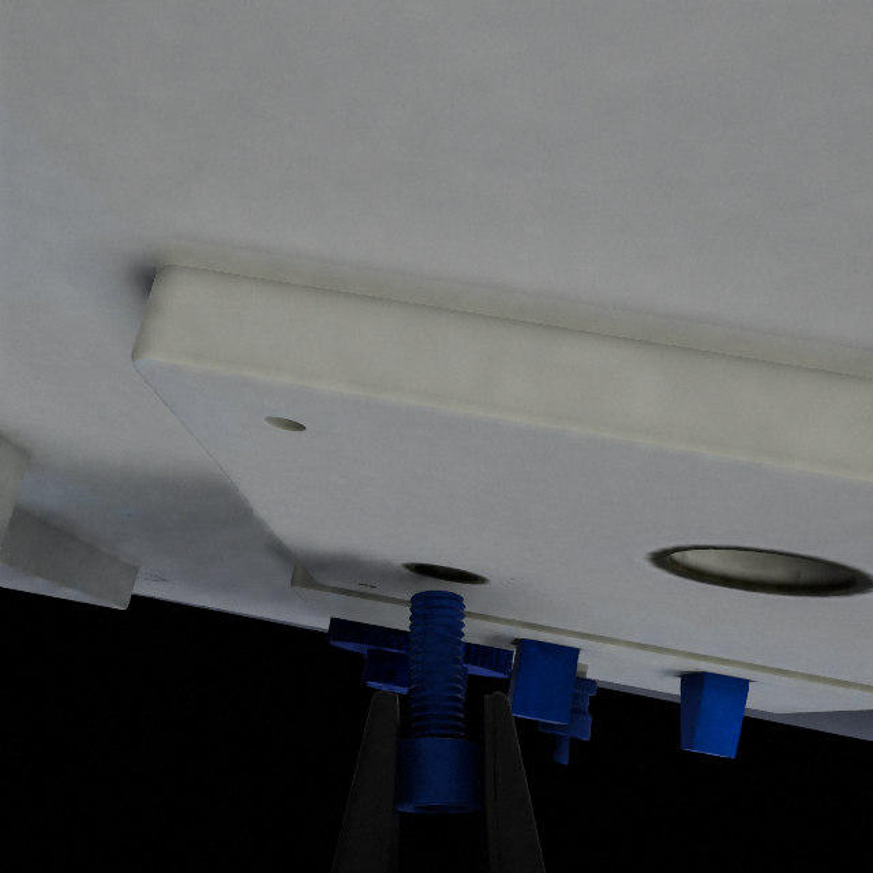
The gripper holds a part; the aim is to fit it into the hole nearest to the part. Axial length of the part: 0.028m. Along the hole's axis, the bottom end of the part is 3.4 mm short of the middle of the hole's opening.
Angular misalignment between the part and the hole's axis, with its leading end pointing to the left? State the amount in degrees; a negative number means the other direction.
10
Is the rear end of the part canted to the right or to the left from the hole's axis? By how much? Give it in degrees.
10° right
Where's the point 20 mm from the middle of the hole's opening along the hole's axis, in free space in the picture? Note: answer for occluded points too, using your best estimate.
(419, 719)
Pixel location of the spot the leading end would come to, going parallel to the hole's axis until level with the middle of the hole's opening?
(441, 575)
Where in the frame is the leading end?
(437, 598)
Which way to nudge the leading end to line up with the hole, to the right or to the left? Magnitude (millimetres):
0.5 mm right
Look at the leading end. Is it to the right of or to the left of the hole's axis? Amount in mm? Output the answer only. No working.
0.5 mm left
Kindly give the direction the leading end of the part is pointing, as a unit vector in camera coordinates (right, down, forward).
[0.00, -0.88, 0.47]
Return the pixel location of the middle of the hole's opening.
(445, 573)
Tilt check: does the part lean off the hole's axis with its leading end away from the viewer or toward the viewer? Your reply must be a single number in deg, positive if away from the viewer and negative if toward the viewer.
11
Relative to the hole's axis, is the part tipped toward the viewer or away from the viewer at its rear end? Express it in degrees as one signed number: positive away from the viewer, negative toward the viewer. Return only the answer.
-11
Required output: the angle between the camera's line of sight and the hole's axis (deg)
81
